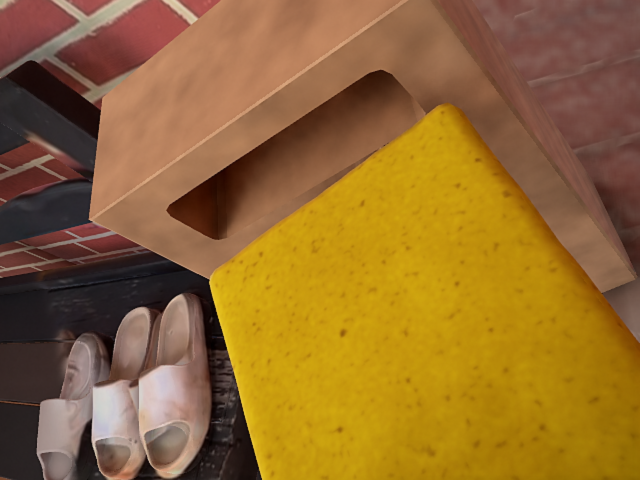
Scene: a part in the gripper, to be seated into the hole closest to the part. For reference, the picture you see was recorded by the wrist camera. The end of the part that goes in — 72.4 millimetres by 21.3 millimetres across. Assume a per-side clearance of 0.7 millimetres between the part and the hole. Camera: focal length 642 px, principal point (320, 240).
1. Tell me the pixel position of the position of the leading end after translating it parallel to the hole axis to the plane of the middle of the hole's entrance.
(329, 153)
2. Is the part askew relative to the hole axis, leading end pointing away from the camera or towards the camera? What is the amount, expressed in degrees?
4.5° away
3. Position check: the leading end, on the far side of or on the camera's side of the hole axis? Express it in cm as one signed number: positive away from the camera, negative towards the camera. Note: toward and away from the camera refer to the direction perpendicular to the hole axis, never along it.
-0.27
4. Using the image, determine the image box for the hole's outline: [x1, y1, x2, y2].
[160, 63, 431, 243]
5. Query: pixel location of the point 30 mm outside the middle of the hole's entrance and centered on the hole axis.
(300, 261)
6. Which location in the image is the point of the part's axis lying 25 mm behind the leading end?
(377, 285)
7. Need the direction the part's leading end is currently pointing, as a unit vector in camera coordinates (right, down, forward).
[-0.32, -0.72, 0.62]
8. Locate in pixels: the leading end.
(339, 207)
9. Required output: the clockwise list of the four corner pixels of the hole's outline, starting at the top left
(160, 210), (382, 63), (431, 117), (218, 243)
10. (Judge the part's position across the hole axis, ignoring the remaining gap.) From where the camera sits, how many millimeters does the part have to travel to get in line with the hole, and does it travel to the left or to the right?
11.1 mm, to the left
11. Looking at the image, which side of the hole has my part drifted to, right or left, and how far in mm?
Right, 11.1 mm
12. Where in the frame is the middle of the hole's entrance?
(288, 166)
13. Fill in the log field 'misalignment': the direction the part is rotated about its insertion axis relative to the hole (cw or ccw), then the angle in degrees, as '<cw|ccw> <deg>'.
cw 4.9
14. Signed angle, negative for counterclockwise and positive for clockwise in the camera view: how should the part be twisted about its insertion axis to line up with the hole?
-4.9°
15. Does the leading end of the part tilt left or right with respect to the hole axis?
Left
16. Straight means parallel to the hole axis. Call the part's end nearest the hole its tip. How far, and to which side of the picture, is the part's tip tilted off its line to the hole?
12.2° to the left
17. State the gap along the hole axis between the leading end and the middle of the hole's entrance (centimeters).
1.78
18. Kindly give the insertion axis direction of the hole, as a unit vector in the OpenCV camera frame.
[-0.12, -0.81, 0.57]
